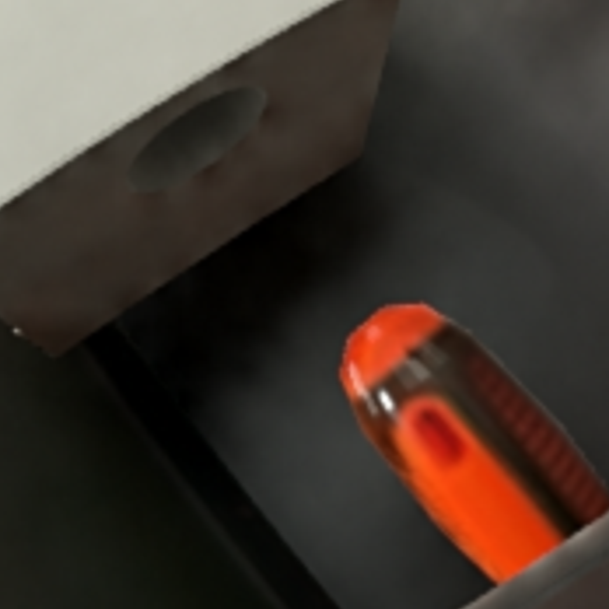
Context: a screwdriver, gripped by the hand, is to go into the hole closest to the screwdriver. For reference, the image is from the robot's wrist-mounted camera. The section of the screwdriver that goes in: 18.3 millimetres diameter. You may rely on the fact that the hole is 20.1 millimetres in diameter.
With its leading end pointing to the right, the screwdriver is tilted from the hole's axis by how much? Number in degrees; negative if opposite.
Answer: -5.3
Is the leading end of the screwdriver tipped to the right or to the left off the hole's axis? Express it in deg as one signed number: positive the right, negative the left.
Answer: -5.3
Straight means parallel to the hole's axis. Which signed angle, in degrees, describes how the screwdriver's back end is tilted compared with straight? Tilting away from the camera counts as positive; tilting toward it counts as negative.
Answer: +6.2°
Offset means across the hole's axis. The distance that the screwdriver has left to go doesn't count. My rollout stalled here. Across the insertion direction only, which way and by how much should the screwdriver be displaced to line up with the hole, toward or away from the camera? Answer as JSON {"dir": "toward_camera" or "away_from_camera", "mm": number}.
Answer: {"dir": "toward_camera", "mm": 4}
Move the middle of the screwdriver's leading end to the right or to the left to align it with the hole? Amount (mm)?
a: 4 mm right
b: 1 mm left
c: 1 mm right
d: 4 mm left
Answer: d
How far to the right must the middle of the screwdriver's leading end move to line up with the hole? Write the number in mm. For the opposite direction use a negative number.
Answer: -4
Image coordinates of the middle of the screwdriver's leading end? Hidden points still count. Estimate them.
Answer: [366, 322]
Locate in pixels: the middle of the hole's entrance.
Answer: [197, 141]
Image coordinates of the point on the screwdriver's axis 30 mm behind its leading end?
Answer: [527, 506]
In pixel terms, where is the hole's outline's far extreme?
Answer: [213, 162]
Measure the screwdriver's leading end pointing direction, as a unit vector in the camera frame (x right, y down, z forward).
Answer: [-0.65, -0.76, -0.09]
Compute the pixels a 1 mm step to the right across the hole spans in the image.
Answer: 8.3
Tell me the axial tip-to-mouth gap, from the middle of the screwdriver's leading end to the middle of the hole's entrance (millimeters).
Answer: 29 mm
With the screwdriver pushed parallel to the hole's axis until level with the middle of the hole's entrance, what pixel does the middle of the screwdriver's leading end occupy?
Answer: [231, 130]
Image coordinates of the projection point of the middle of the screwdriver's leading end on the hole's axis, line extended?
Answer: [334, 340]
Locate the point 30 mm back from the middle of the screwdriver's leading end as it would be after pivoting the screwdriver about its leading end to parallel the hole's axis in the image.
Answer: [513, 525]
